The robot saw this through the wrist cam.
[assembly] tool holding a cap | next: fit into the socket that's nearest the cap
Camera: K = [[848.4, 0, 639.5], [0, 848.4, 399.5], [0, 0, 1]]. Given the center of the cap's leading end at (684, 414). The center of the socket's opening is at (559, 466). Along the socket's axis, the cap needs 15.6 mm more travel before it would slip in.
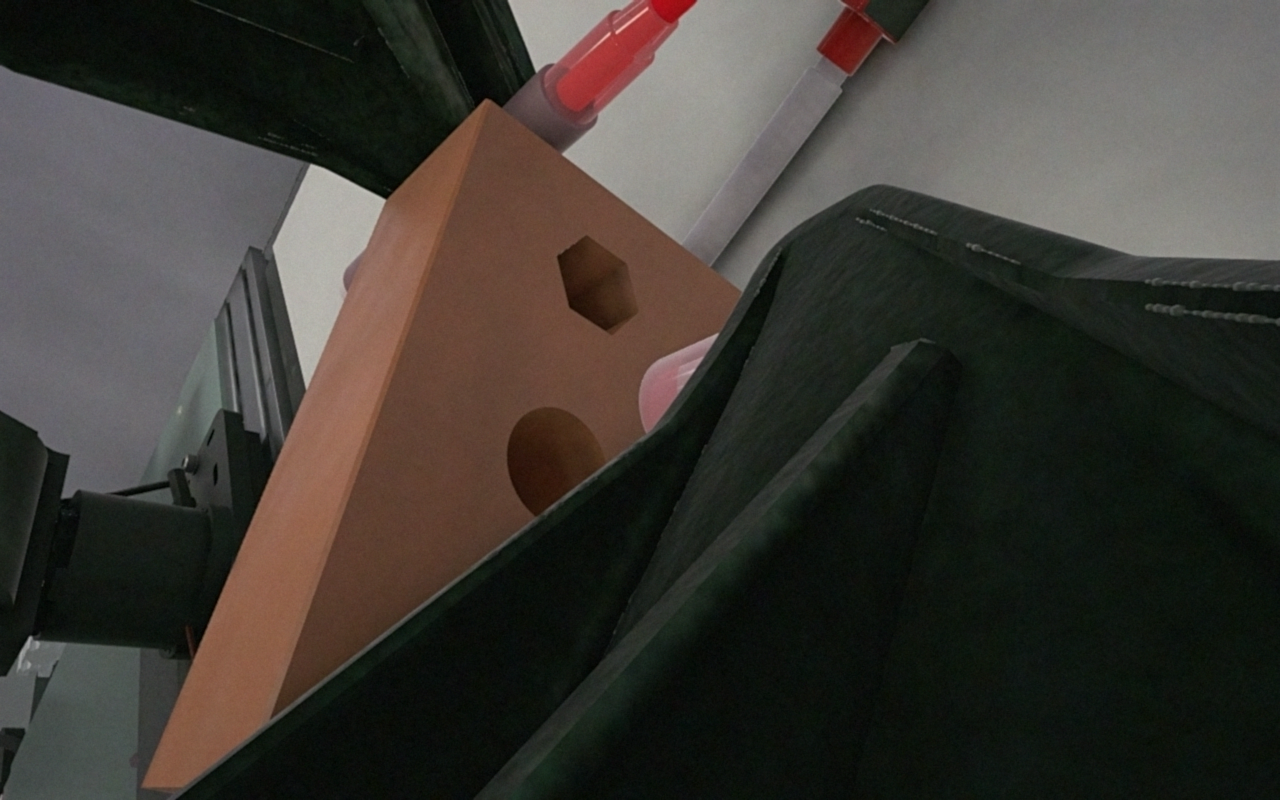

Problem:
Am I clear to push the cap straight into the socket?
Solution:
No. Tilt the cap's rear end 3° away from the viewer, pivoting on its leading end. Shift the cap 7 mm toward the viewer. Then guide it straight in.
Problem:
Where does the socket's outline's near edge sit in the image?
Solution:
(512, 486)
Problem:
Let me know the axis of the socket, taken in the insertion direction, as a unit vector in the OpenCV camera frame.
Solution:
[-0.67, 0.31, 0.68]
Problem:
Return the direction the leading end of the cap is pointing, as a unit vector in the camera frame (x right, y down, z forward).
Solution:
[-0.64, 0.27, 0.72]
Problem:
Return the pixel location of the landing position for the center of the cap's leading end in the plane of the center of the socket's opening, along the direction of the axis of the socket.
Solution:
(598, 451)
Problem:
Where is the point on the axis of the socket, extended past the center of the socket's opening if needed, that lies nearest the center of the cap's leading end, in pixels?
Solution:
(645, 429)
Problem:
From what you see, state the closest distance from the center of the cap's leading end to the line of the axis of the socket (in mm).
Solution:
7
